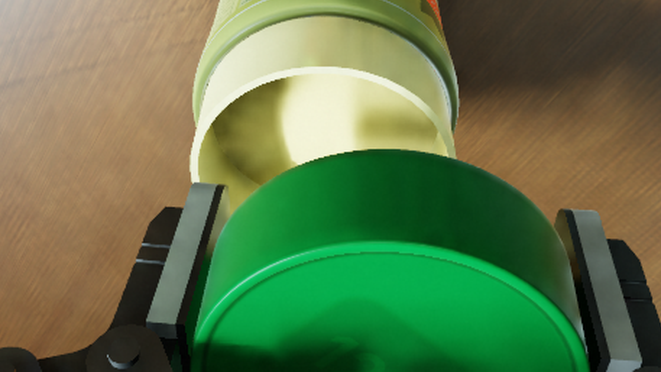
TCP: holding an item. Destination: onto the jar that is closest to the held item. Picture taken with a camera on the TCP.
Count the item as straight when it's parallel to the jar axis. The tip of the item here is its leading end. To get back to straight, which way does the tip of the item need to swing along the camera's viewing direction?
Toward the camera
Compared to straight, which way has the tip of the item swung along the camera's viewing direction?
Away from the camera
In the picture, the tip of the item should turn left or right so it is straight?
left
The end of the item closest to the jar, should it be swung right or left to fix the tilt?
It should be swung left.
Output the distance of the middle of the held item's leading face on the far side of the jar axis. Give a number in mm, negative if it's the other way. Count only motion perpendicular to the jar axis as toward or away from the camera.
-3
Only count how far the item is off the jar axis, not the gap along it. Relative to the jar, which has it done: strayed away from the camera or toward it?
toward
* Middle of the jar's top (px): (323, 176)
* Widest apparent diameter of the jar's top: 266 px
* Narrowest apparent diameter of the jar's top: 197 px
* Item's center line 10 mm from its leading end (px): (386, 335)
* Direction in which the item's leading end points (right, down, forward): [0.08, -0.53, 0.84]
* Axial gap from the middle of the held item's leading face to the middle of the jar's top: 37 mm
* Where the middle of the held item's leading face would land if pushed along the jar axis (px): (380, 167)
